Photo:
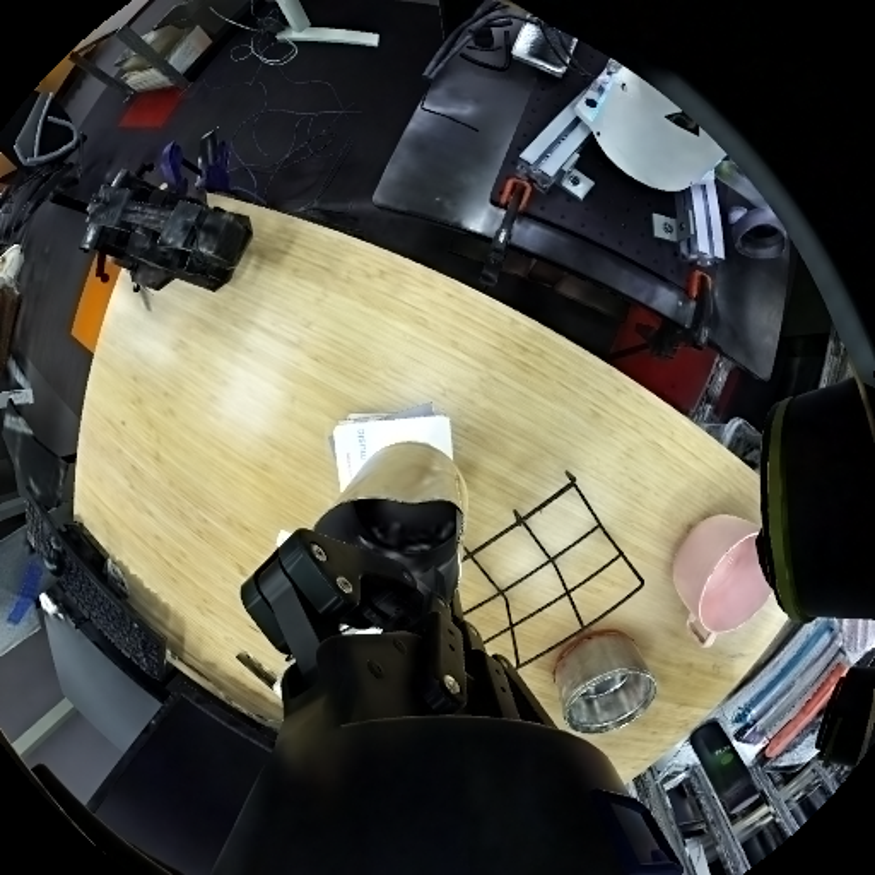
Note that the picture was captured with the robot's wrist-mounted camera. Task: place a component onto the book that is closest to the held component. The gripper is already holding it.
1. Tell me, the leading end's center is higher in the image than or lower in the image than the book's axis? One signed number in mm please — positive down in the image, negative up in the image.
-2
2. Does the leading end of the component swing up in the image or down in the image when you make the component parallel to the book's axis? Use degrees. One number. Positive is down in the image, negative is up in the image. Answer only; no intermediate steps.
1
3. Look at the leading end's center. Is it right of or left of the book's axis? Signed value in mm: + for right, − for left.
24
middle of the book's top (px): (394, 473)
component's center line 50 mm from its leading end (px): (394, 531)
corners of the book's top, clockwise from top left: (331, 425), (449, 415), (457, 519), (345, 524)
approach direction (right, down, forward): [0.08, -0.14, 0.99]
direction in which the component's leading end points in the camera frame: [0.07, -0.17, 0.98]
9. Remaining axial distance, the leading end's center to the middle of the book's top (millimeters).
Hard to tell from this far: roughly 64 to 96 mm. A closer look would settle it.
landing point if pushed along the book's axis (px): (422, 472)
